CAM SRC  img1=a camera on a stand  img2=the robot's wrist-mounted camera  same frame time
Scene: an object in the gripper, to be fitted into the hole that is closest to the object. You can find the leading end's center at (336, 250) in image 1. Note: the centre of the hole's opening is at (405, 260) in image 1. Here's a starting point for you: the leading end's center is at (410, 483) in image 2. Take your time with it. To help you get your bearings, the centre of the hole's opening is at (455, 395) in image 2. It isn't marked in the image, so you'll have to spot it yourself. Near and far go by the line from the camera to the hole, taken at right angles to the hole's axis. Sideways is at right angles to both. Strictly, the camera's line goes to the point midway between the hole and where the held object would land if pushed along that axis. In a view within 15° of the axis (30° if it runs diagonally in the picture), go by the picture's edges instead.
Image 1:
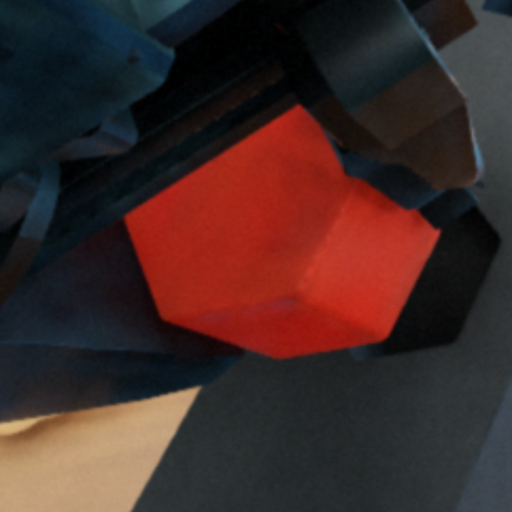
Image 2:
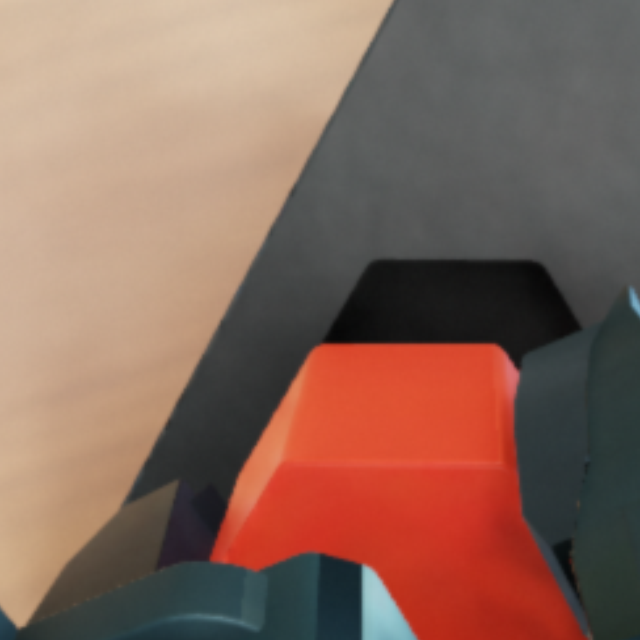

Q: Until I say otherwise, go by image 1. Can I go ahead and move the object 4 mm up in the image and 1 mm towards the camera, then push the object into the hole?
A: Not yet. Tilt the object's tail end 3° away from the camera, pivoting on its leading end. Then make that move, and guide it straight in.
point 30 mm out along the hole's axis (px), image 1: (312, 202)
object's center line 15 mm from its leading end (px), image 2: (404, 557)
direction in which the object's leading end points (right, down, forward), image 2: [0.11, -0.46, 0.88]
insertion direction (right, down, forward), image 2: [0.17, -0.44, 0.88]
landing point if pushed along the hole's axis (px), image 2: (425, 416)
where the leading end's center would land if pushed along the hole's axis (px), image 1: (388, 279)
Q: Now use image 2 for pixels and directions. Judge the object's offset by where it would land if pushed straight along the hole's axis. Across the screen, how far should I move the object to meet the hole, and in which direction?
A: 3 mm to the right
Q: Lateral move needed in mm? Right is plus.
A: 3 mm
